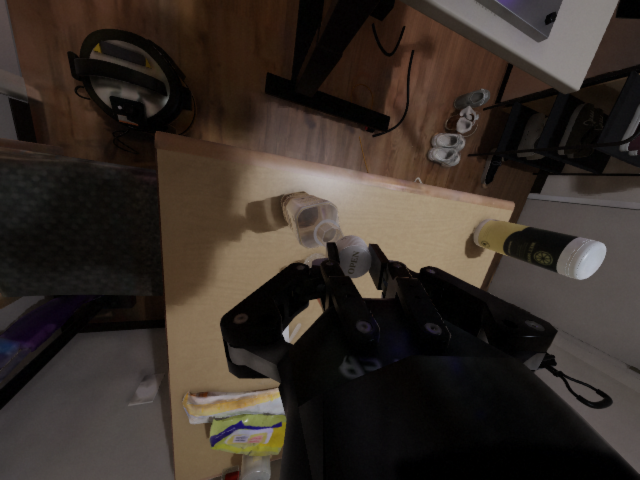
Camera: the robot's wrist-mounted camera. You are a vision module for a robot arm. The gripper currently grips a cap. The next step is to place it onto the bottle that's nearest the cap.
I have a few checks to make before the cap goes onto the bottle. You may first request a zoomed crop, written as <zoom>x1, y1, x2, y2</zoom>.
<zoom>300, 210, 400, 310</zoom>
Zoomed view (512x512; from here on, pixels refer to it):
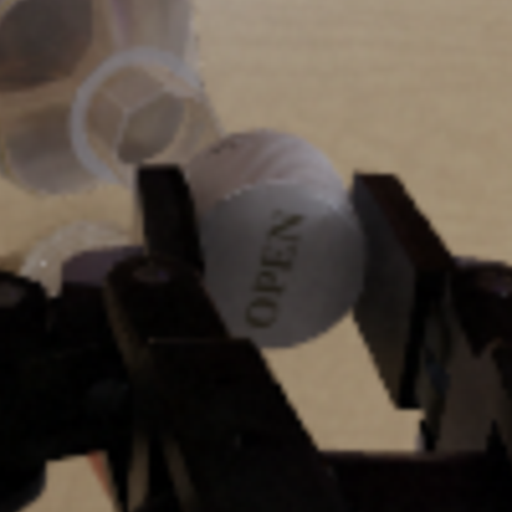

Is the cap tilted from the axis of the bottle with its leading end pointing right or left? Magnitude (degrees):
17° right

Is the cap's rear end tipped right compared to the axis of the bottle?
No
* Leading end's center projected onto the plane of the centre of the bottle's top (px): (171, 143)
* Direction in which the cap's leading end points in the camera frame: [0.00, -0.35, 0.94]

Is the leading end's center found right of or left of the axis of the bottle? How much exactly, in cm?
0.03 cm right

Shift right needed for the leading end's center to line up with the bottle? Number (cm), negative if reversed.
-0.03
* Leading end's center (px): (255, 213)
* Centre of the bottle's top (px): (169, 144)
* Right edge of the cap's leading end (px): (345, 214)
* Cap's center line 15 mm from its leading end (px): (268, 251)
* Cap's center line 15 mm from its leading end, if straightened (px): (295, 247)
